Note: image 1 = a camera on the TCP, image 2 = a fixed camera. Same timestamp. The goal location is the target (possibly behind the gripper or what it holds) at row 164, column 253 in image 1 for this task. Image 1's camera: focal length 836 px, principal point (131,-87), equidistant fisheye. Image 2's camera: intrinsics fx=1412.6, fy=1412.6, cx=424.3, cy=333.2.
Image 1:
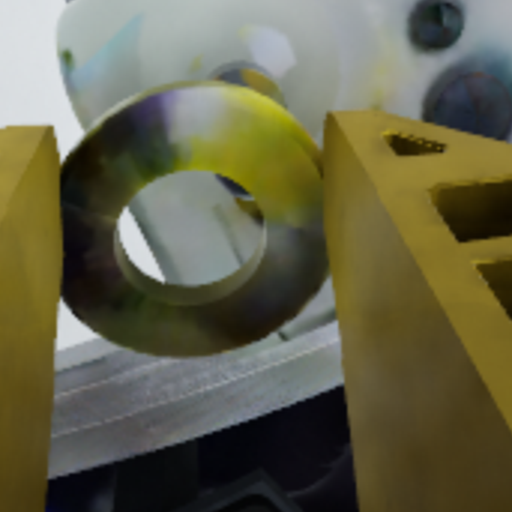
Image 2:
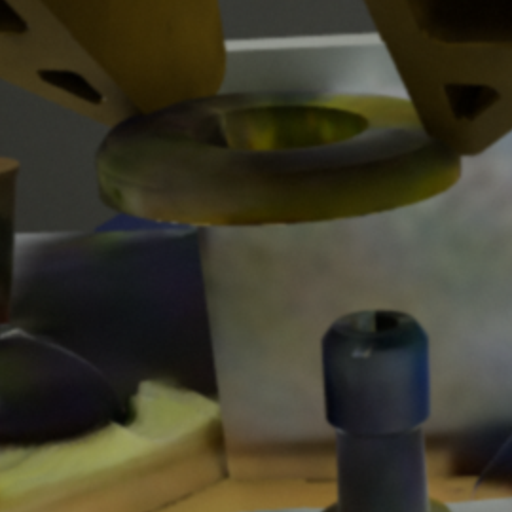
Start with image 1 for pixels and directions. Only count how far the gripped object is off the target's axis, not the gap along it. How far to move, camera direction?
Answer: 1.3 mm toward the camera.

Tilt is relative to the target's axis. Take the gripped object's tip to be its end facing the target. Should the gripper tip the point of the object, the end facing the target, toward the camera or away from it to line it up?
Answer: Away from it

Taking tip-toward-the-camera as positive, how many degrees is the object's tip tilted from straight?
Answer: 2 degrees

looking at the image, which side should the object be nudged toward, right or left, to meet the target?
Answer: right

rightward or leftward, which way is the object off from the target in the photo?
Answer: leftward
